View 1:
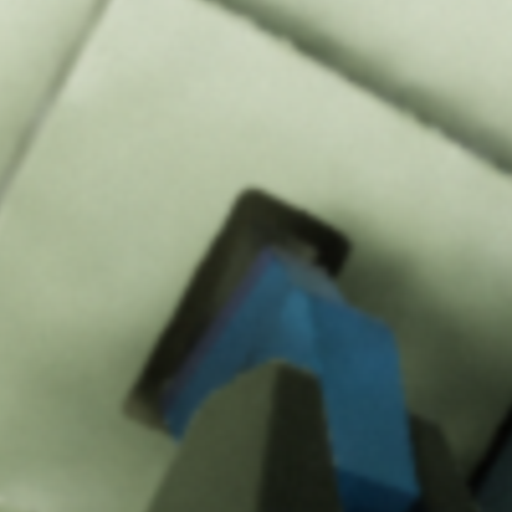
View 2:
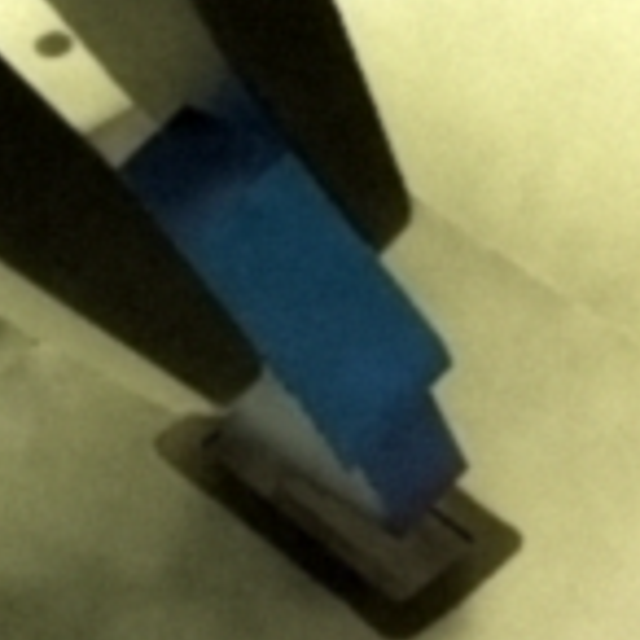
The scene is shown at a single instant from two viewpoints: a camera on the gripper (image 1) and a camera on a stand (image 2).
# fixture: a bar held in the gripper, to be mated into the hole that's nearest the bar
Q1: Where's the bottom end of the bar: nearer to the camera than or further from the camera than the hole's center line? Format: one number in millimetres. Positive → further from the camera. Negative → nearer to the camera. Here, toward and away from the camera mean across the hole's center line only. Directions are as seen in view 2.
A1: +0.6
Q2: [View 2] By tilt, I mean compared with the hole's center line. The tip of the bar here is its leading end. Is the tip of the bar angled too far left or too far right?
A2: Too far right
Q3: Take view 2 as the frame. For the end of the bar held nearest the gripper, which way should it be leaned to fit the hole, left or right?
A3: right
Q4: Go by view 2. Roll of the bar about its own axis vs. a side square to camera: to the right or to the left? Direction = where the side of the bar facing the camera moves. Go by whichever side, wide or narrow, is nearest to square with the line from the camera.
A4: Right
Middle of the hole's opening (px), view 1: (238, 325)
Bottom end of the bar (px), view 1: (240, 336)
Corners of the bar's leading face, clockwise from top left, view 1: (267, 243), (324, 268), (215, 423), (157, 403)
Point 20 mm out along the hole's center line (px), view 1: (290, 393)
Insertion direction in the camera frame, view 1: [-0.29, -0.29, 0.91]
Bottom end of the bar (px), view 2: (338, 448)
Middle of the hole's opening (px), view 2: (335, 492)
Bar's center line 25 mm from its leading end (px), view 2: (191, 186)
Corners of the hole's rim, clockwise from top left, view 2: (196, 444), (277, 386), (480, 540), (398, 605)
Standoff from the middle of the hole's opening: 3.8 mm
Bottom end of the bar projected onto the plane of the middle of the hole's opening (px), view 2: (339, 485)
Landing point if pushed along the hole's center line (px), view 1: (231, 325)
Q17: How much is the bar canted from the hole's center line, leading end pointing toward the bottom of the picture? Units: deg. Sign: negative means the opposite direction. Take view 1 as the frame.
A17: -18.8
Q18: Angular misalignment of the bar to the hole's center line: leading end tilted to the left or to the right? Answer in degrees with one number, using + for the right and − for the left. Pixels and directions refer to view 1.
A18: -5.2
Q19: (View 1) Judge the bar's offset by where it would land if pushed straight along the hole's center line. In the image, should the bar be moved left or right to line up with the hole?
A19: Right
